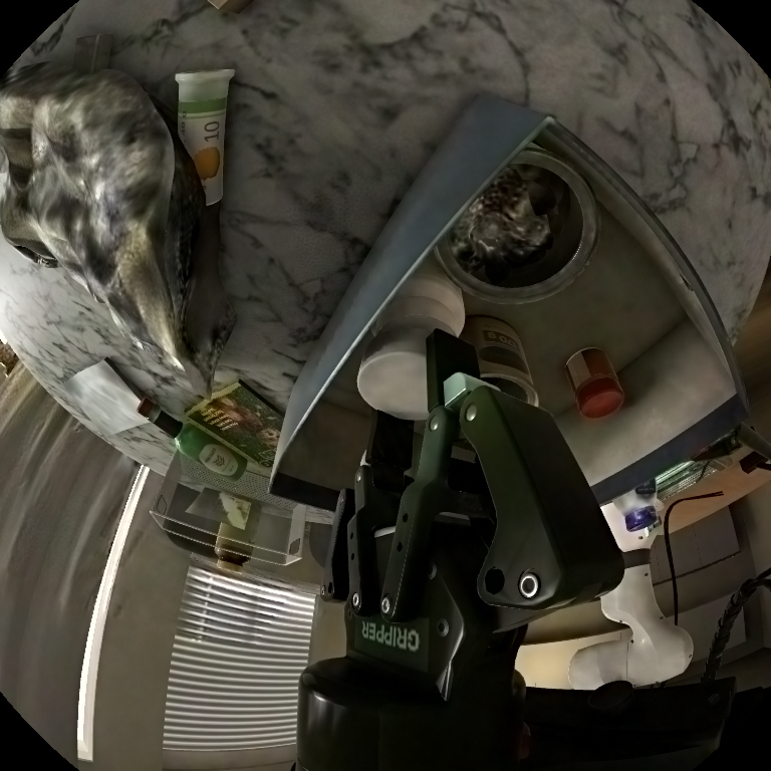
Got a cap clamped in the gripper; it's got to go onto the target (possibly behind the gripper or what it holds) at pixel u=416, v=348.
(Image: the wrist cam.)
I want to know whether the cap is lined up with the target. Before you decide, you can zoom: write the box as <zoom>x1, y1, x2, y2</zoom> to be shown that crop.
<zoom>340, 280, 510, 450</zoom>
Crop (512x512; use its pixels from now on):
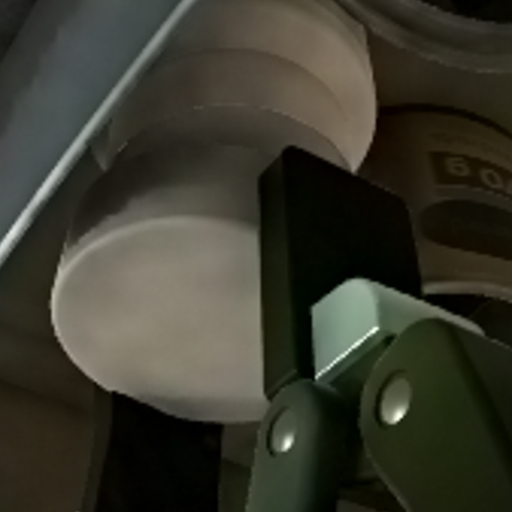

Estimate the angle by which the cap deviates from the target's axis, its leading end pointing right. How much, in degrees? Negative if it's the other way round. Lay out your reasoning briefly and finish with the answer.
Leading end at [217, 257]
10 mm back along its center line: [211, 306]
If it were straight, that would be at [216, 306]
The difference has a component of 5.1 px left
At about 6.72 px/mm, that's 5.1 / 6.72 = 0.8 mm
Its back end leans asin(0.8 / 10) = 5° that way, so its leading end points right
Answer: 5

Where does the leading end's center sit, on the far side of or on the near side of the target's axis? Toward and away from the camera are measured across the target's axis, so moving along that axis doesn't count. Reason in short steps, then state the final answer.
Leading end at [217, 257], target at [229, 207]
Gap along the axis ≈ 8.2 mm
Pushed straight on, it lands at [218, 220]
Its miss has a component of 13.1 px to the far side
Scale that way ≈ 4.48 px/mm
Offset = 13.1 / 4.48 = 2.9 mm
Answer: far side

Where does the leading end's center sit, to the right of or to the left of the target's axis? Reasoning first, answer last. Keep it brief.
Leading end at [217, 257], target at [229, 207]
Gap along the axis ≈ 8.2 mm
Pushed straight on, it lands at [218, 220]
Its miss has a component of 11.7 px left
Scale that way ≈ 6.26 px/mm
Offset = 11.7 / 6.26 = 1.9 mm
Answer: left
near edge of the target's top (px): [230, 104]
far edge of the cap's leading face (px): [216, 350]
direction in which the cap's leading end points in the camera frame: [0.14, -0.77, 0.62]
